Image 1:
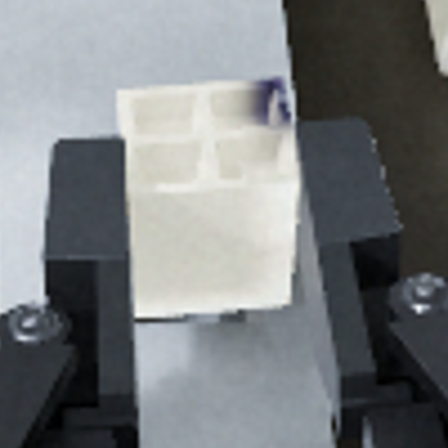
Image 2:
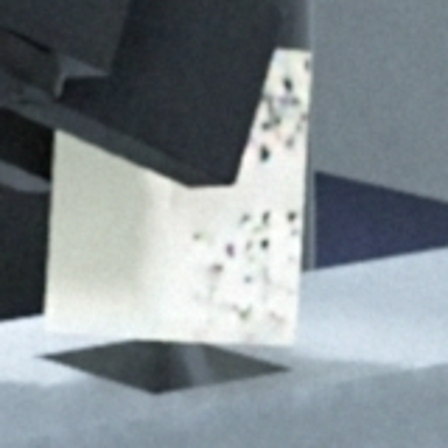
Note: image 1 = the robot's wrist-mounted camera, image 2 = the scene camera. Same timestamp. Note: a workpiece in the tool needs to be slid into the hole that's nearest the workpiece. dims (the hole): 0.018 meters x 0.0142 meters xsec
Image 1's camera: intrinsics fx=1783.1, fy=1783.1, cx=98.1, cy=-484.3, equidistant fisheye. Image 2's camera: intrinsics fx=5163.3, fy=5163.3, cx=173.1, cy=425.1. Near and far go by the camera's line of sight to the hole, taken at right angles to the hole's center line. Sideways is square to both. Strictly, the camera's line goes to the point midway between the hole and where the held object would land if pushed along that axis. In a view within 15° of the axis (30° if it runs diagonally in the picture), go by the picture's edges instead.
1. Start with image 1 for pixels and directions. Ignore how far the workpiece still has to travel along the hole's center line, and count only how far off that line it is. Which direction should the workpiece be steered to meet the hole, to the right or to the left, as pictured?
It should be steered to the left.
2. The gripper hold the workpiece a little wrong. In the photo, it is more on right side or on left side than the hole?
Right side
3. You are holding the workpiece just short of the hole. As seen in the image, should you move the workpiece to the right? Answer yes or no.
No
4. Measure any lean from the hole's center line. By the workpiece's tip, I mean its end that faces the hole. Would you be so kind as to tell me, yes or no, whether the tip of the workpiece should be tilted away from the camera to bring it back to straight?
Yes
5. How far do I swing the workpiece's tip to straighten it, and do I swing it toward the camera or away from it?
6°, away from the camera
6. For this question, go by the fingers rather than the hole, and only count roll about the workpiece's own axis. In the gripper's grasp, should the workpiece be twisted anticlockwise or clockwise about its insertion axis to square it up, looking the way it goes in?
Clockwise
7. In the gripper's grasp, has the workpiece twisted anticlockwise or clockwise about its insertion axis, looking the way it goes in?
Anticlockwise
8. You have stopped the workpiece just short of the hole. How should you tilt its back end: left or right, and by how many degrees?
Right, 11°
